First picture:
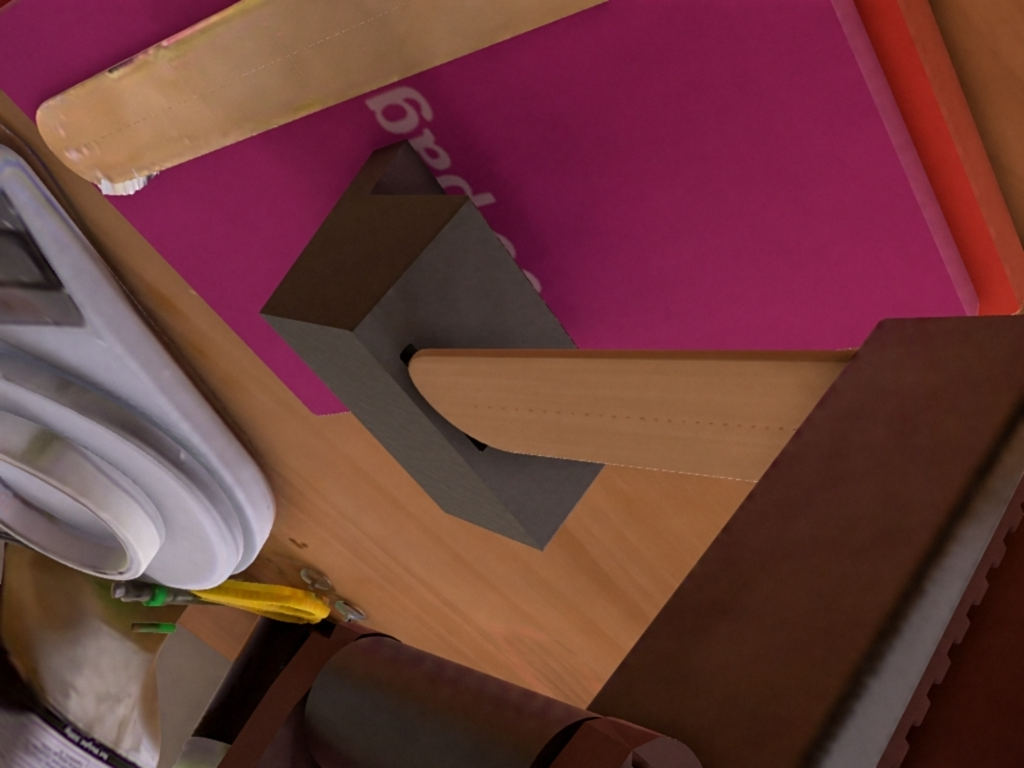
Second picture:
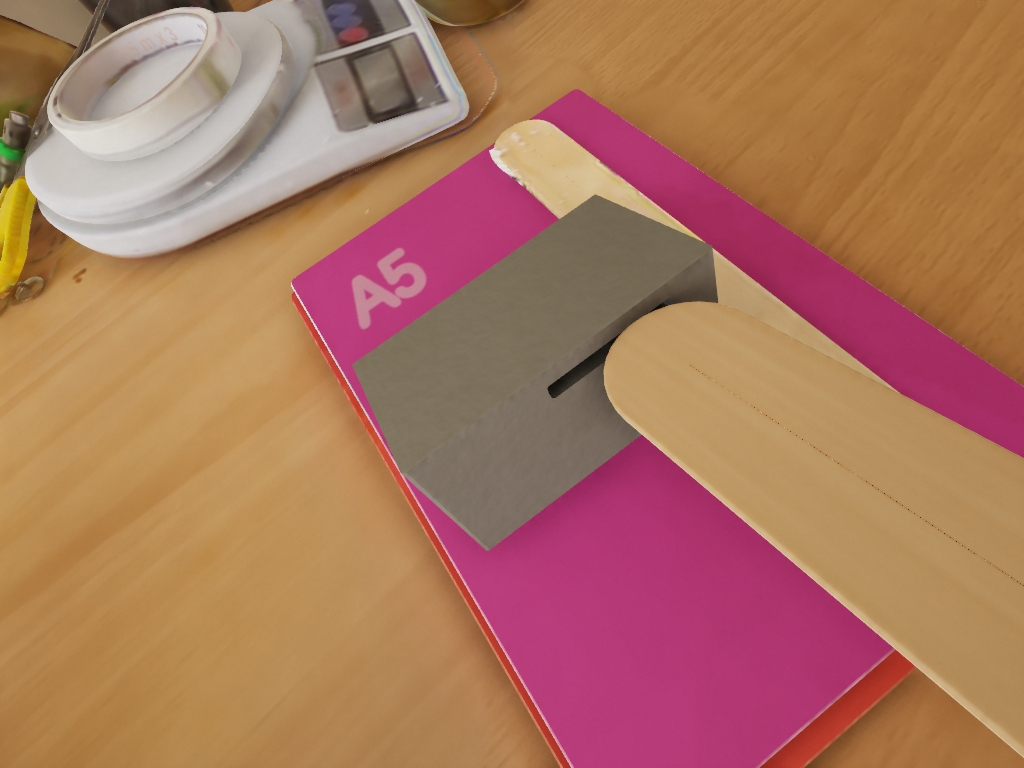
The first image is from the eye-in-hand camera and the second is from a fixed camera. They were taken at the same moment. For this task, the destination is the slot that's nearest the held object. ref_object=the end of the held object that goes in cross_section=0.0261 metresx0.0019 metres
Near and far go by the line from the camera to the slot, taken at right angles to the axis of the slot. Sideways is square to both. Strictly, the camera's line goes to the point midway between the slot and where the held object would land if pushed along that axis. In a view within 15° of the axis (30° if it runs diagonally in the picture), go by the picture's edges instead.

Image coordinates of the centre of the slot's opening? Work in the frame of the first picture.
(447, 399)
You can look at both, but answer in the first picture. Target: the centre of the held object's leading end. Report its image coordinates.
(430, 398)
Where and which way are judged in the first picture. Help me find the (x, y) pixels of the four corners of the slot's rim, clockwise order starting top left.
(410, 341), (492, 439), (481, 453), (397, 356)
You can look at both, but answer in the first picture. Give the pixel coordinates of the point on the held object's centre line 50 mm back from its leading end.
(625, 414)
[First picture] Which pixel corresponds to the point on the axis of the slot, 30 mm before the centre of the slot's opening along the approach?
(551, 426)
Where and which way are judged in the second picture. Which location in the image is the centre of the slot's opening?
(611, 348)
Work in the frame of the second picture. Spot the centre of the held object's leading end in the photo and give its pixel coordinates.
(630, 327)
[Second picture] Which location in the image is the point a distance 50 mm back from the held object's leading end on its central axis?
(956, 548)
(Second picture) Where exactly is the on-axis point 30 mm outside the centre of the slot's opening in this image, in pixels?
(747, 455)
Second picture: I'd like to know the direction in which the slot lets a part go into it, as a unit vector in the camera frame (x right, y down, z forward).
[-0.46, -0.53, 0.71]
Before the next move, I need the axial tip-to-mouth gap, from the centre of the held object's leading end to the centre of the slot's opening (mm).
1 mm
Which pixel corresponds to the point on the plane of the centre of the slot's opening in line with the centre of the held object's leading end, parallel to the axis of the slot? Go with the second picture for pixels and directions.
(625, 324)
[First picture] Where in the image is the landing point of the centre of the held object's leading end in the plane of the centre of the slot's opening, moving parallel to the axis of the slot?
(425, 397)
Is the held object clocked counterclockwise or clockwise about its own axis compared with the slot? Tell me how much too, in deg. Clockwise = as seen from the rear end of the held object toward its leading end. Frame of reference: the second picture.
0°
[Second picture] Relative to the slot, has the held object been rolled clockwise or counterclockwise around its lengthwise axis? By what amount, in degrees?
0°
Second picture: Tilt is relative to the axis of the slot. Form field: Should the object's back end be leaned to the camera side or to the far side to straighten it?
The back end should be leaned 6° to the camera side.
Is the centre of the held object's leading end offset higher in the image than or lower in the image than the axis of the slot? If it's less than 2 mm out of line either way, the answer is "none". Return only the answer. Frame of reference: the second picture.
Higher
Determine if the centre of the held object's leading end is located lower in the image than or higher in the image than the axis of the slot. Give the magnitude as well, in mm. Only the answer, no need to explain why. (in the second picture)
Higher, 5 mm
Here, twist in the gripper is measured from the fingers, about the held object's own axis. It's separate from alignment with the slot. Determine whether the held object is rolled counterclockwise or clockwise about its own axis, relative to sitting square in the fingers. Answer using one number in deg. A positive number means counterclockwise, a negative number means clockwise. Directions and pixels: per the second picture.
+6
